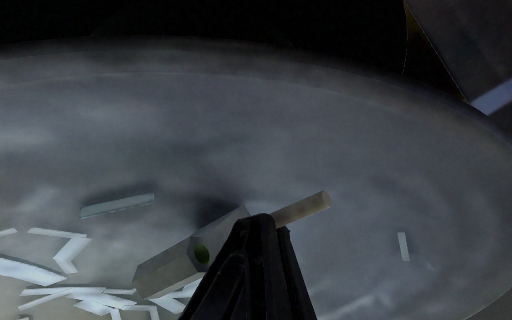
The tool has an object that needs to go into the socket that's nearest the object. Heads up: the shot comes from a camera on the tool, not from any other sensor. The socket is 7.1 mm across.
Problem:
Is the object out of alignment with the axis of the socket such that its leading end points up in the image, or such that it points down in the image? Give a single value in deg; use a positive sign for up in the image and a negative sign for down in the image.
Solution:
3

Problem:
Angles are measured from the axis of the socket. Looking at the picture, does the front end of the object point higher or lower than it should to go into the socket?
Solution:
higher
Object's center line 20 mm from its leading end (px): [279, 218]
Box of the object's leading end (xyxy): [227, 230, 238, 245]

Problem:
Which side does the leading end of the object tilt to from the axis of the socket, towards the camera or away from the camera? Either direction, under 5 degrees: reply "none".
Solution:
none

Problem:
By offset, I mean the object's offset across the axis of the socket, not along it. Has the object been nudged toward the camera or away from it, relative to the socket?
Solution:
Away from it

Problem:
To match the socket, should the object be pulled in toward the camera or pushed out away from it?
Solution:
Pulled in
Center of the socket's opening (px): [202, 254]
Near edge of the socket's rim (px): [195, 257]
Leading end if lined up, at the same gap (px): [227, 240]
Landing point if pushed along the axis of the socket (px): [207, 251]
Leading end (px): [232, 238]
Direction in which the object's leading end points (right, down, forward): [-0.77, 0.41, 0.49]

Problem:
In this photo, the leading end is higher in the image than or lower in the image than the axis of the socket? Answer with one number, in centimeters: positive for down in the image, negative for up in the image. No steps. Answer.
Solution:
0.00
